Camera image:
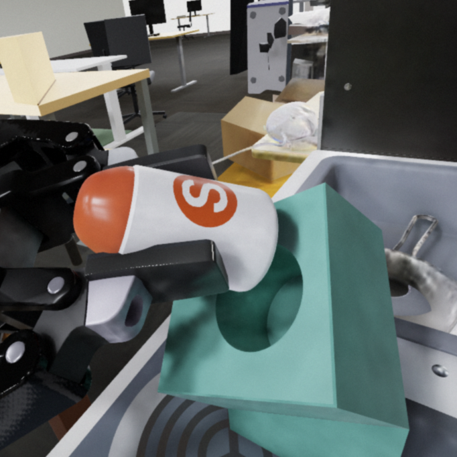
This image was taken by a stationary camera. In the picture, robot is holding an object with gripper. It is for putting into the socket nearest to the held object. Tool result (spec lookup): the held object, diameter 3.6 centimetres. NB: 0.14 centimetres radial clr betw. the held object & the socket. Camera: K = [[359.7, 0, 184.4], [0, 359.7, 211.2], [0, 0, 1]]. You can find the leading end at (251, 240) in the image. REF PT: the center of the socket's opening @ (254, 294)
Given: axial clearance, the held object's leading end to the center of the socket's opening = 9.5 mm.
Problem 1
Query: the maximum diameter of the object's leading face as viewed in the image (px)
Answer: 103 px
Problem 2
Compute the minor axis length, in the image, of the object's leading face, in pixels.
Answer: 50 px
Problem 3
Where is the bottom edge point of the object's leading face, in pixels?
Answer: (239, 289)
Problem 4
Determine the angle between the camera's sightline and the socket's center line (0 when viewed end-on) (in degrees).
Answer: 45 degrees
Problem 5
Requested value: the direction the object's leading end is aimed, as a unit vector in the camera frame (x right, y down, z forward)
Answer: [0.93, 0.21, 0.30]
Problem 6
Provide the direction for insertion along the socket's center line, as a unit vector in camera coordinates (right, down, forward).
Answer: [0.75, 0.43, 0.50]
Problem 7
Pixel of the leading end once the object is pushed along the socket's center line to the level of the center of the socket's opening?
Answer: (268, 250)
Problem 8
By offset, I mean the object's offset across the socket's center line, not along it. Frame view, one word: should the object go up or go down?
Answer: down
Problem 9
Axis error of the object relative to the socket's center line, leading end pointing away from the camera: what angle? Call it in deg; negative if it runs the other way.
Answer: -12
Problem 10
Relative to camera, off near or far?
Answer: Far
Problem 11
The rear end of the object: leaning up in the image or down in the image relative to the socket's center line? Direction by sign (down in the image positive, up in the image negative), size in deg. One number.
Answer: 16
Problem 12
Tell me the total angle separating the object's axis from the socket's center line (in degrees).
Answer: 20 degrees
